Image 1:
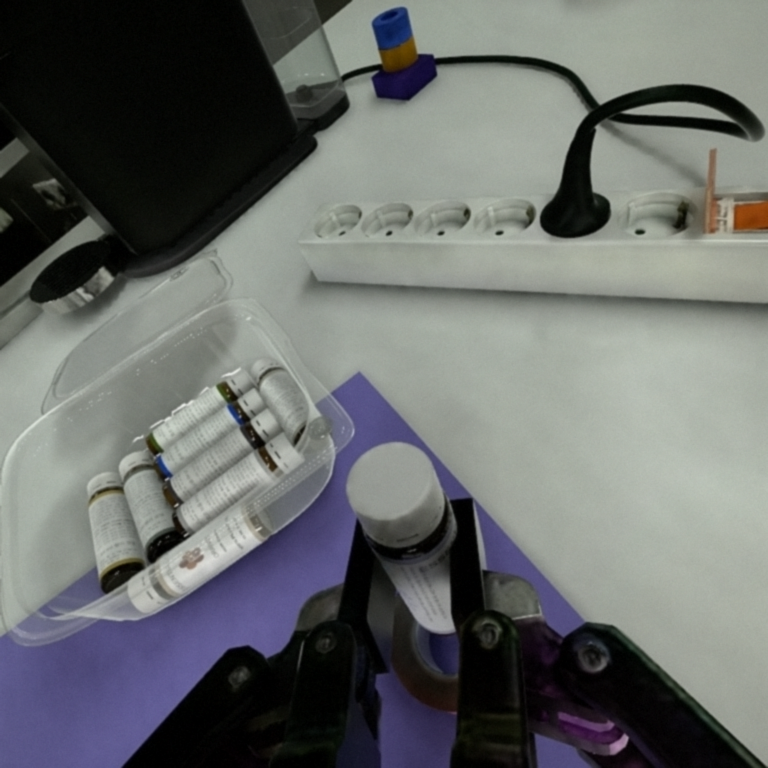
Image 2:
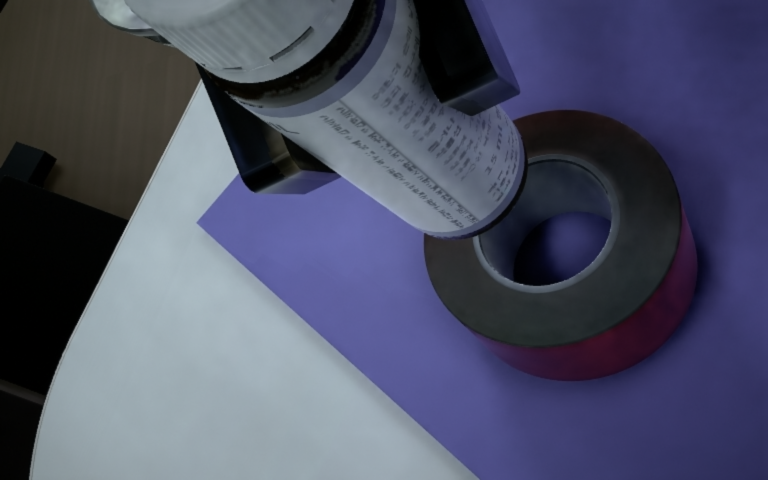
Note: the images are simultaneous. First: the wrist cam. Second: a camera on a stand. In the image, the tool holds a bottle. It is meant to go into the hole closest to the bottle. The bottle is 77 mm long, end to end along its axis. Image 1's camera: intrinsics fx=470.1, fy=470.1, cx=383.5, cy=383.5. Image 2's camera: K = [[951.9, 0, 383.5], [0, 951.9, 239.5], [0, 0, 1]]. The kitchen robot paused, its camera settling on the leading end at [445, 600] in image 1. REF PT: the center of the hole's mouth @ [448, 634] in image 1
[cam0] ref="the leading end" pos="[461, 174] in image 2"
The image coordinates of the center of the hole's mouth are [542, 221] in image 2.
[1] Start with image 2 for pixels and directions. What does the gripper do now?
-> Swing the bottle's back end 8.7° toward the top of the picture, pivoting on its leading end. Shift the bottle 5.1 mm right and 6.3 mm toward the top of the picture. Then slide it straight in.

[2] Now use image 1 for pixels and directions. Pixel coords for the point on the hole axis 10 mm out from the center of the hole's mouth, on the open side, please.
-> [443, 630]

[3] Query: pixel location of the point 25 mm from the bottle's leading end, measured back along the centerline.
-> [431, 570]

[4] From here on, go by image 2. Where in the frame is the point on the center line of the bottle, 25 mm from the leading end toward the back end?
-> [404, 119]

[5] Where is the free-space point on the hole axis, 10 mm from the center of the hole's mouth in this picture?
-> [529, 199]

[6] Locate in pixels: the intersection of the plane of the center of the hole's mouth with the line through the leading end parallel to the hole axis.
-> [519, 254]

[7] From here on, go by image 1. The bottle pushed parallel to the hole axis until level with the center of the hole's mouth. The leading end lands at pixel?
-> [462, 619]

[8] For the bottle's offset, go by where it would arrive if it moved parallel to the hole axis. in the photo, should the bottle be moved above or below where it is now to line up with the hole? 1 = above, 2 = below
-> 2

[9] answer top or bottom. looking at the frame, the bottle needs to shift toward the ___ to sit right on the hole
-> bottom

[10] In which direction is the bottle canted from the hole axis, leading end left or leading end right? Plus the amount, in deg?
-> 2.2° left
